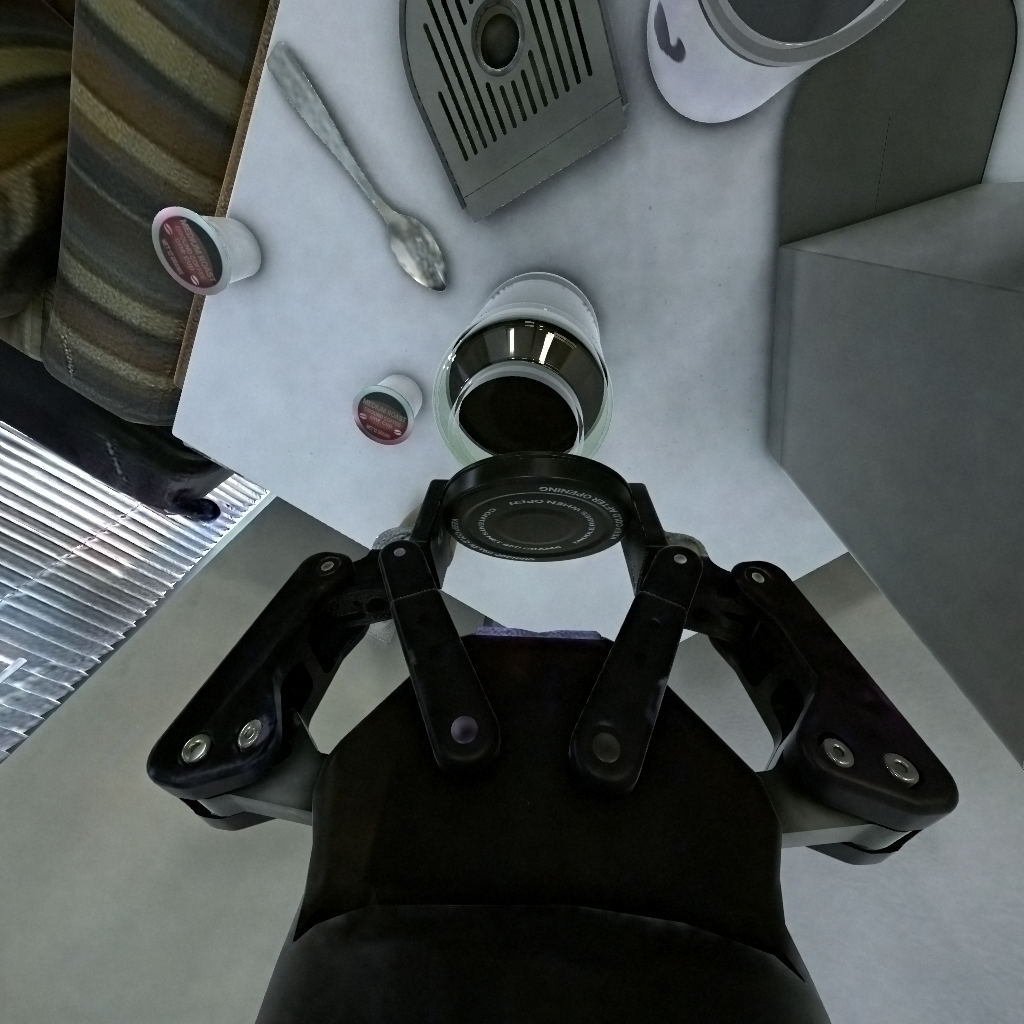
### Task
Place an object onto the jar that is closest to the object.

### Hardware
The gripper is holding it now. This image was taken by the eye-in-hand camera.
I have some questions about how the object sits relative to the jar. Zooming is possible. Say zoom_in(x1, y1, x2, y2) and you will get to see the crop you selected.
zoom_in(370, 330, 700, 660)
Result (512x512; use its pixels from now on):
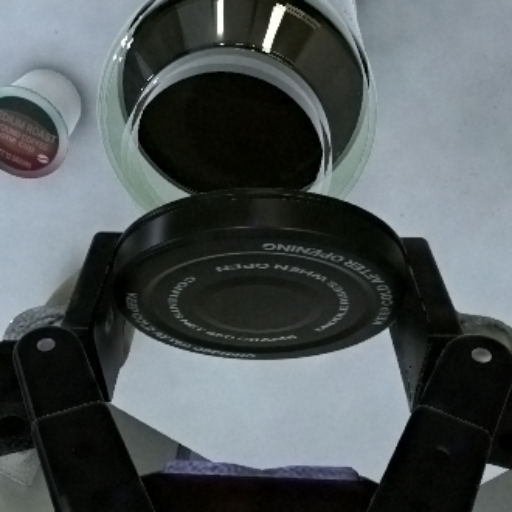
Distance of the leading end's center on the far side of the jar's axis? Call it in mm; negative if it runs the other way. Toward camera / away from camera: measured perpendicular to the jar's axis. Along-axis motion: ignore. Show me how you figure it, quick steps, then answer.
Leading end at (258, 271), jar at (224, 169)
Gap along the axis ≈ 42.2 mm
Pushed straight on, it lands at (266, 187)
Its miss has a component of 10.8 px away from the camera
Scale that way ≈ 3.16 px/mm
Offset = 10.8 / 3.16 = 3.4 mm
Final answer: 3.4
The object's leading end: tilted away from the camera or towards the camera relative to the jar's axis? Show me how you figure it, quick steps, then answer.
Leading end at (258, 271)
10 mm back along its center line: (257, 310)
If it were straight, that would be at (255, 297)
The difference has a component of 15.3 px away from the camera
At about 3.52 px/mm, that's 15.3 / 3.52 = 4.3 mm
Its tail end leans asin(4.3 / 10) = 25° that way, so its leading end points towards the camera
Final answer: towards
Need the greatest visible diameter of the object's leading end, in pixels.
293
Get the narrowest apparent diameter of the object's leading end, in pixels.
142
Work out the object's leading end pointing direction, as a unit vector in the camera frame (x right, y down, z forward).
[0.03, -0.89, 0.46]
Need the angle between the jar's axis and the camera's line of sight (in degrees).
27
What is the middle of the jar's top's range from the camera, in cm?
18.6 cm
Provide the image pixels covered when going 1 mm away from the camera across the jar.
3.2
